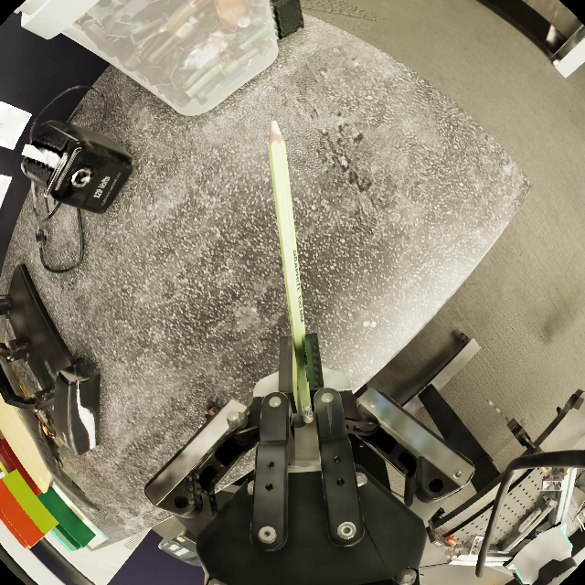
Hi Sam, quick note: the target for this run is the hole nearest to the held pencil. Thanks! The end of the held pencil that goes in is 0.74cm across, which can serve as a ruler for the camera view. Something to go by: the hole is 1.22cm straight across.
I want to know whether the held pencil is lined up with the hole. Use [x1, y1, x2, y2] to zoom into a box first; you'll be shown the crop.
[260, 370, 360, 470]
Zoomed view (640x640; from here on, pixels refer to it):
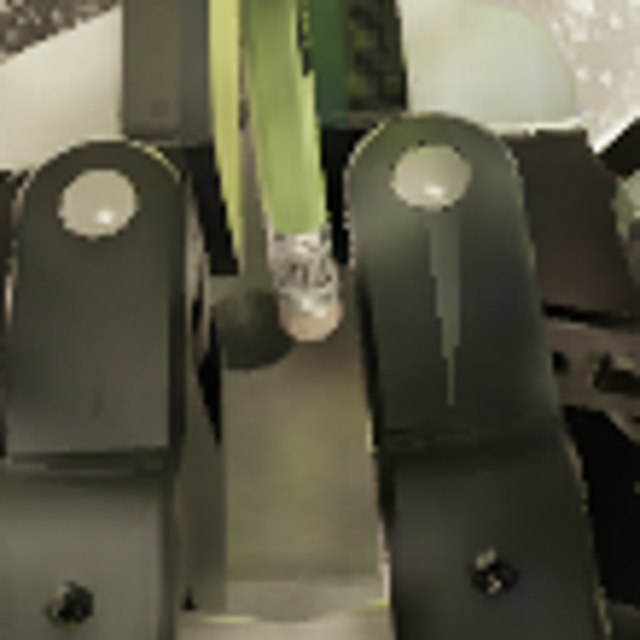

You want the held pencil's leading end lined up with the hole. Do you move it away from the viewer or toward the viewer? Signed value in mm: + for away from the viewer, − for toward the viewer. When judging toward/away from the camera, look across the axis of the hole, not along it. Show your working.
Leading end at (310, 318), hole at (248, 330)
Gap along the axis ≈ 3.1 mm
Pushed straight in, it lands at (313, 333)
Its miss has a component of 18.3 px toward the viewer
Scale that way ≈ 6.69 px/mm
Offset = 18.3 / 6.69 = 2.7 mm
Answer: 2.7

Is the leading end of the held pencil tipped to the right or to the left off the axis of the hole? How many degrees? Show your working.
Leading end at (310, 318)
30 mm back along its center line: (290, 143)
If it were straight, that would be at (273, 147)
The difference has a component of 18.0 px to the right
At about 9.73 px/mm, that's 18.0 / 9.73 = 1.8 mm
Its tail end leans asin(1.8 / 30) = 3° that way, so its leading end points to the left
Answer: left, 3°
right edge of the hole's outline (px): (299, 318)
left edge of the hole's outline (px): (197, 341)
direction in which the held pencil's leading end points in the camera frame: [0.10, 0.90, 0.43]
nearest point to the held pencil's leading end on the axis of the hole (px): (244, 314)
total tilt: 4°
